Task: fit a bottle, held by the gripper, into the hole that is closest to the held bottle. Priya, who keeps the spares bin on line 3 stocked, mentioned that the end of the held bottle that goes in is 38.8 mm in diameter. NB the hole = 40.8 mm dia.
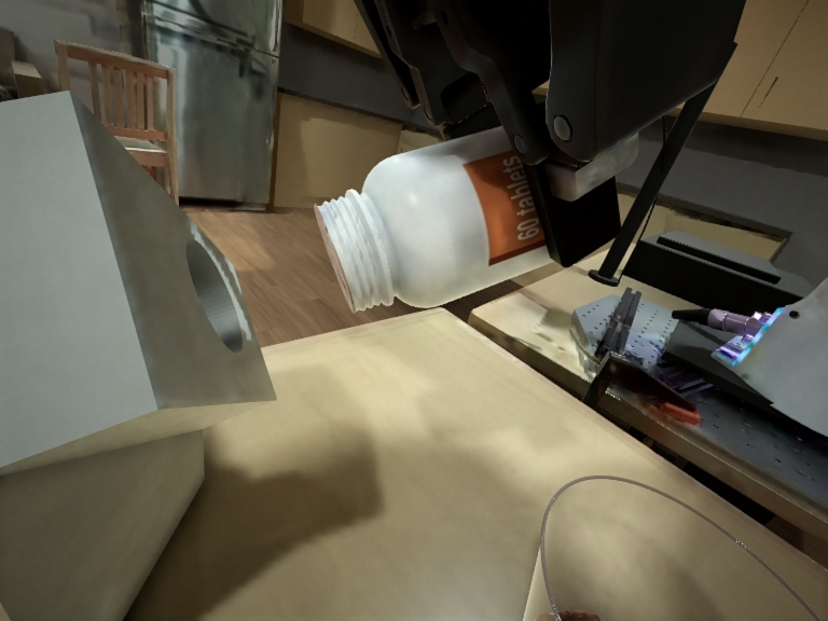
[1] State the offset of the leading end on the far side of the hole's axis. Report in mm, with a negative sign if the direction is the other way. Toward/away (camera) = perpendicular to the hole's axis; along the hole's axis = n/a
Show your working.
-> Leading end at (333, 260), hole at (217, 297)
Gap along the axis ≈ 39.9 mm
Pushed straight in, it lands at (203, 301)
Its miss has a component of 14.4 px closer to the camera
Scale that way ≈ 0.83 px/mm
Offset = 14.4 / 0.83 = 17.3 mm
Answer: -17.3
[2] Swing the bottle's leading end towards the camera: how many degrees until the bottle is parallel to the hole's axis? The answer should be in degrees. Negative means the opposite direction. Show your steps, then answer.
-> If it were straight, the bottle would be seen about 94° from end-on
It's seen about 93° from end-on
Its tail end leans 94 - 93 = 1° closer to the camera, so its leading end points farther from the camera
Answer: +1
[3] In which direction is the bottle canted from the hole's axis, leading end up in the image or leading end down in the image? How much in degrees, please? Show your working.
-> Leading end at (333, 260)
50 mm back along its center line: (471, 215)
If it were straight, that would be at (471, 218)
The difference has a component of 2.4 px up in the image
At about 2.91 px/mm, that's 2.4 / 2.91 = 0.8 mm
Its tail end leans asin(0.8 / 50) = 1° that way, so its leading end points down in the image
Answer: 1° down
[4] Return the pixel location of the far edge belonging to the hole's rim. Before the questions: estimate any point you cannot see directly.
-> (229, 293)
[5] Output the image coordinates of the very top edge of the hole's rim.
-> (192, 238)
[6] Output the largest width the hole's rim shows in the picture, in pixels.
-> 124
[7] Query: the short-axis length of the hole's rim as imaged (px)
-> 30
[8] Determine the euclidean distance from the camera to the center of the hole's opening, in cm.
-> 14.1 cm
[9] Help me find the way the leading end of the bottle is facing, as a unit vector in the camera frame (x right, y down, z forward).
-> [-0.91, 0.35, -0.22]
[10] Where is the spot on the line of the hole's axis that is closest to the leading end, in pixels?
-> (330, 261)
